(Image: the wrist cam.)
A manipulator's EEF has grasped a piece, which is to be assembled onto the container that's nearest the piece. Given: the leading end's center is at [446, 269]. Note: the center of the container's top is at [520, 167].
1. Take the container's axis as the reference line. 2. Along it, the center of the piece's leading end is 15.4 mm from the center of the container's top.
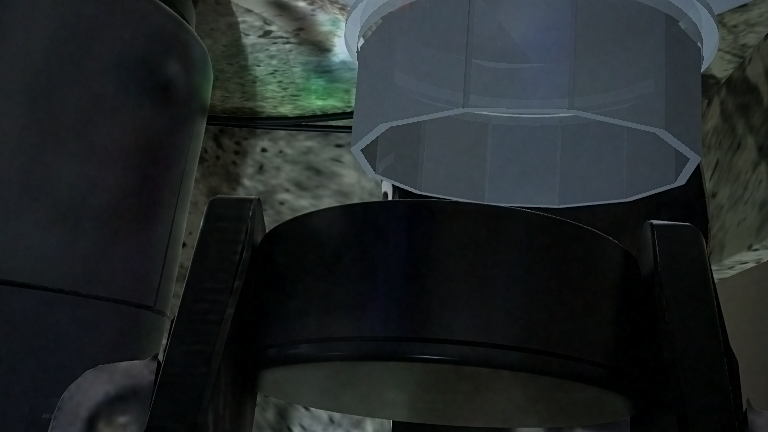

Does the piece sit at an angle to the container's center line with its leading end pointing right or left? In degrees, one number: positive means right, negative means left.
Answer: -1

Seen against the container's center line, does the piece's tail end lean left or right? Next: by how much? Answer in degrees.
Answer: 1° right

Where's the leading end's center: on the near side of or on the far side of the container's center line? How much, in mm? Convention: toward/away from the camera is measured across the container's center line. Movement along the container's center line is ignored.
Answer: 2.5 mm to the far side

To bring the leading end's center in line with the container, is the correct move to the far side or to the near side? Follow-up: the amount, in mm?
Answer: 2.5 mm to the near side

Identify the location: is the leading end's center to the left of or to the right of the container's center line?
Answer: left

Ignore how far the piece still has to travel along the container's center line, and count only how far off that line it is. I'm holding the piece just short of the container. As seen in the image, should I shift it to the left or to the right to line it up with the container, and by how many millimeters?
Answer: To the right, 9.9 mm

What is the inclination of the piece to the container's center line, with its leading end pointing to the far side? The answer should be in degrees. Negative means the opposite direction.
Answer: +8

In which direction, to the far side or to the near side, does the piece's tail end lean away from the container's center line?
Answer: near side

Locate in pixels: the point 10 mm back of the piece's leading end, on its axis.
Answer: [442, 336]

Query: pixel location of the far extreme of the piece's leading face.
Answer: [450, 316]

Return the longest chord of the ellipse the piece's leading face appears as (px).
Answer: 382

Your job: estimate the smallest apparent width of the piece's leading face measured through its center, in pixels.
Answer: 117

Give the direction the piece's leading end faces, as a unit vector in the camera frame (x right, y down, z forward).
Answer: [0.08, -0.93, 0.35]

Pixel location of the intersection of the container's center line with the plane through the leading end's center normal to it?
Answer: [515, 271]

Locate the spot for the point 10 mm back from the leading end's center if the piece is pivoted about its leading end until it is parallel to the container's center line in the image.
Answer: [442, 338]

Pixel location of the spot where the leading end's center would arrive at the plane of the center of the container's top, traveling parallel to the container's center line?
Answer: [453, 168]
